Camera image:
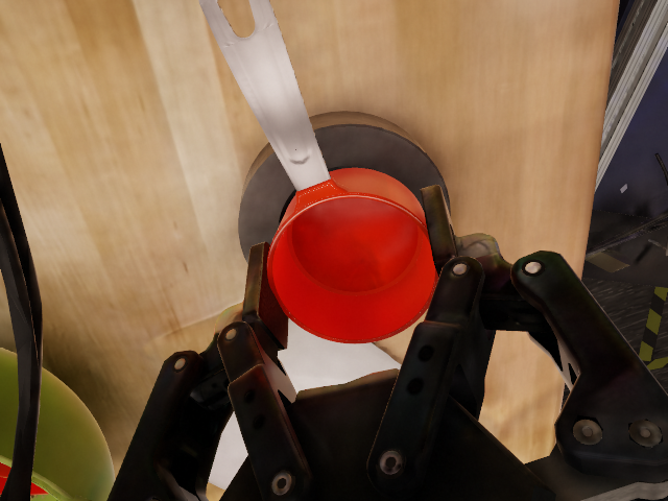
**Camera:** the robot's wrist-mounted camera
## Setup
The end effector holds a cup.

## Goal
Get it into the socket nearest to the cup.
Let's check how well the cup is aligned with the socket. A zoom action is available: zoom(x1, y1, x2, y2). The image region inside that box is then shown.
zoom(220, 70, 510, 360)
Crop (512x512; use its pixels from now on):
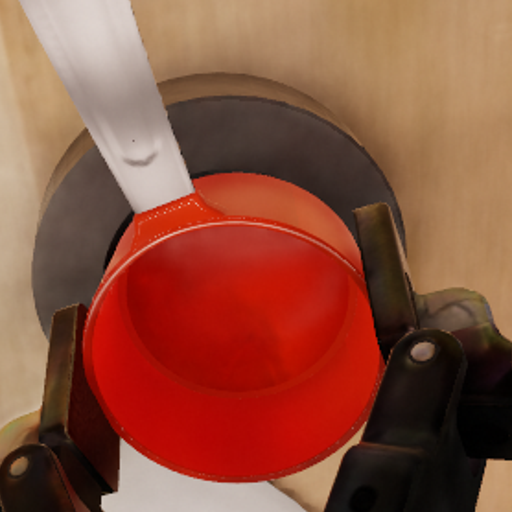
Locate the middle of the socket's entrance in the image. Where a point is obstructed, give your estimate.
(222, 282)
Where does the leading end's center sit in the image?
(236, 293)
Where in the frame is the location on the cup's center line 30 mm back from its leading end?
(234, 356)
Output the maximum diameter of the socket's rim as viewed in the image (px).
239 px
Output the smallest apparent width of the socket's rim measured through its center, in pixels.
209 px
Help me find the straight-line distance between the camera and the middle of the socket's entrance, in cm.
23.6 cm
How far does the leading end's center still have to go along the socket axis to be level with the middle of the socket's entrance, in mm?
29.1 mm
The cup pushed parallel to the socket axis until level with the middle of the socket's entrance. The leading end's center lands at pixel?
(221, 240)
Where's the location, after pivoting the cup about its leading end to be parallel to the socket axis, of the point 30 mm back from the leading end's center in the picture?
(257, 363)
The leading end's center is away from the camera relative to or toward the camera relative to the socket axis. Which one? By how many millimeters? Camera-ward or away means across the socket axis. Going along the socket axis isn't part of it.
Toward, 12.1 mm
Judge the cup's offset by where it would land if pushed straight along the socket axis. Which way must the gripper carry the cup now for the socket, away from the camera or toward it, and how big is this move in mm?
Away from the camera, 12.1 mm.
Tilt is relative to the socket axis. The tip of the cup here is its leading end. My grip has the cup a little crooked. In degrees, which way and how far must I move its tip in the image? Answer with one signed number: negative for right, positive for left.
8°
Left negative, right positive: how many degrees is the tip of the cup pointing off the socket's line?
8°
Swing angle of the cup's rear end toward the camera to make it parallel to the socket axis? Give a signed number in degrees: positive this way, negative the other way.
-5
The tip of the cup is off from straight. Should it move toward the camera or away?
toward
